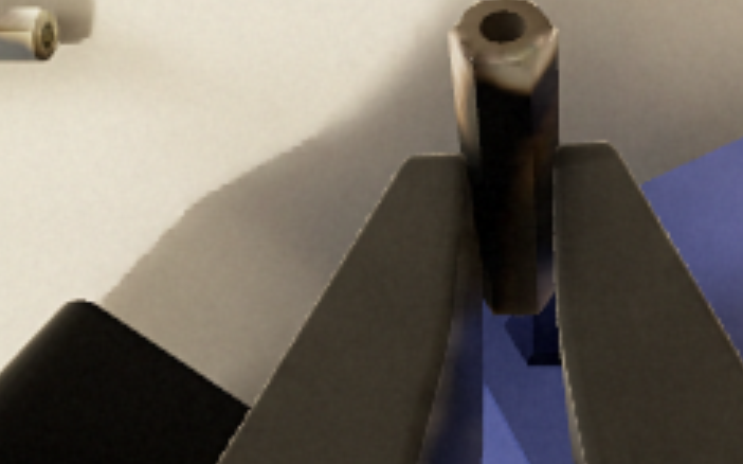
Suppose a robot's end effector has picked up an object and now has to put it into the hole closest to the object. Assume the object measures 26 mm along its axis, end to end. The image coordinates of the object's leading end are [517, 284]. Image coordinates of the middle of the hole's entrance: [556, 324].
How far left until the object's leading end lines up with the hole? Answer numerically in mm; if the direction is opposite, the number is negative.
-3

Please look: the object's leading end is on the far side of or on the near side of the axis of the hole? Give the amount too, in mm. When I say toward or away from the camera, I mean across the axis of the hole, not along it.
Near side, 2 mm
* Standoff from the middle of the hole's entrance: 9 mm
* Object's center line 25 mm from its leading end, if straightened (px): [507, 40]
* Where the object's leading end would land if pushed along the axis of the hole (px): [519, 348]
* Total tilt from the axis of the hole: 0 degrees
